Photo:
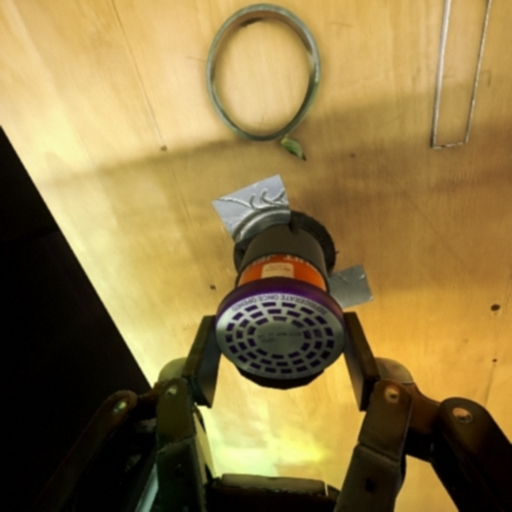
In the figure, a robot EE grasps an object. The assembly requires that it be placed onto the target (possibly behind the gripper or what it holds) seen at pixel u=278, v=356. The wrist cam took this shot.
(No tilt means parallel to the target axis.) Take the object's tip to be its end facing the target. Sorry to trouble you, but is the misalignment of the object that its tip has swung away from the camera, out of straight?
No
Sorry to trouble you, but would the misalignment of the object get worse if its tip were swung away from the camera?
No
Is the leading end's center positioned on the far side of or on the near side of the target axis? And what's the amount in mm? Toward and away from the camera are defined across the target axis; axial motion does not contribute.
31.3 mm to the near side
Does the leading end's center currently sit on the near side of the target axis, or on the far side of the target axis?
Near side
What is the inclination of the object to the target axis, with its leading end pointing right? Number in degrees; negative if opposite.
-1
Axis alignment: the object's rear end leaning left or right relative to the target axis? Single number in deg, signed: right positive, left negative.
1
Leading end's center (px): [279, 326]
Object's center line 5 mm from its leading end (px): [278, 334]
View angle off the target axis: 47°
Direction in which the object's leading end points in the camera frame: [0.09, -0.55, 0.83]
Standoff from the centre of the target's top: 9.4 mm
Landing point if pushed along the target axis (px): [279, 315]
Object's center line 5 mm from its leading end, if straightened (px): [278, 333]
